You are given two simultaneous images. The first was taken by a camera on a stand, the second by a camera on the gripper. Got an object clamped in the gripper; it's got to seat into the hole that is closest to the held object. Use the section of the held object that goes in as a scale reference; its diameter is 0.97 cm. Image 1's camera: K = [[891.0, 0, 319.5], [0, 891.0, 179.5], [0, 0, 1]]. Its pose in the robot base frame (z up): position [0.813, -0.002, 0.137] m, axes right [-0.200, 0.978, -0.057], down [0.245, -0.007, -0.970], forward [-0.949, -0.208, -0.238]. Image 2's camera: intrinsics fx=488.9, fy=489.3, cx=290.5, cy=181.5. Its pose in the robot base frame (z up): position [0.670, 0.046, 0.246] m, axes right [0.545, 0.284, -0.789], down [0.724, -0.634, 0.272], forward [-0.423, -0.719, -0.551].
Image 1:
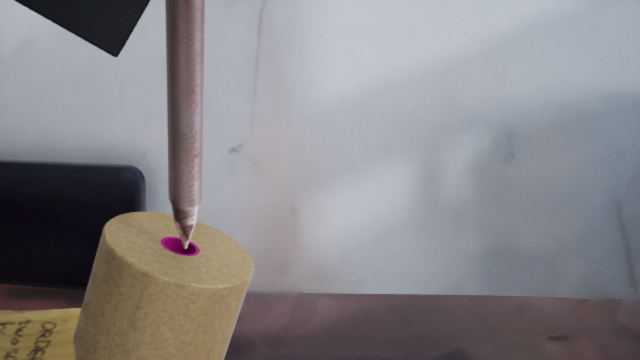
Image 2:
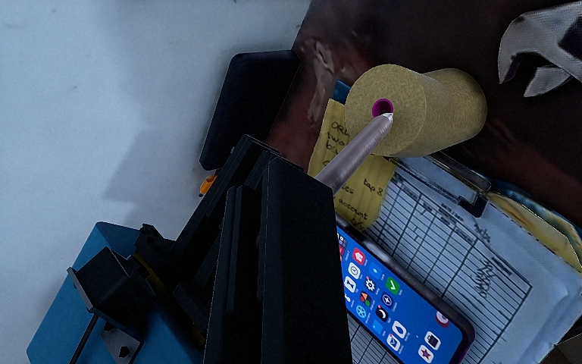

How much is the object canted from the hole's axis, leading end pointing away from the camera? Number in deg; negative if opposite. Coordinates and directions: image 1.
21

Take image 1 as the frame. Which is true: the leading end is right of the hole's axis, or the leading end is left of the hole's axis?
Right

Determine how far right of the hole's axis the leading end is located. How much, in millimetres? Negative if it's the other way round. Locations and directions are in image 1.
1.7

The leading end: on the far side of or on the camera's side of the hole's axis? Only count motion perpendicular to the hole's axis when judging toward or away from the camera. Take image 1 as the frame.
Camera's side

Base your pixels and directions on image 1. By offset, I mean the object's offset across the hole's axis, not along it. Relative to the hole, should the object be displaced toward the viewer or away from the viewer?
Away from the viewer

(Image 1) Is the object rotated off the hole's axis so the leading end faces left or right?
Right
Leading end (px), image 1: [185, 247]
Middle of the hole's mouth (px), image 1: [180, 246]
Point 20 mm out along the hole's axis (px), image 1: [197, 190]
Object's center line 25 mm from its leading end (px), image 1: [185, 186]
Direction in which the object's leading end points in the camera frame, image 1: [-0.10, 0.77, 0.64]
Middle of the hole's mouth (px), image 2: [382, 110]
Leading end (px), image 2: [392, 113]
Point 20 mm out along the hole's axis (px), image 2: [363, 106]
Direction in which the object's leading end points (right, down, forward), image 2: [0.42, -0.38, 0.82]
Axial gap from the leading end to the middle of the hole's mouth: 3.4 mm
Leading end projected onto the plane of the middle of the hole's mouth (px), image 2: [395, 114]
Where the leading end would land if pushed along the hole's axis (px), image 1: [182, 257]

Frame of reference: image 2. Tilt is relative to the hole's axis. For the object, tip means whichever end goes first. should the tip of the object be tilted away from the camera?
no

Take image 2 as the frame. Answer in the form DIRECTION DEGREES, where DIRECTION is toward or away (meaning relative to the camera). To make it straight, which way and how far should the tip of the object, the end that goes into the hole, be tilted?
toward 17
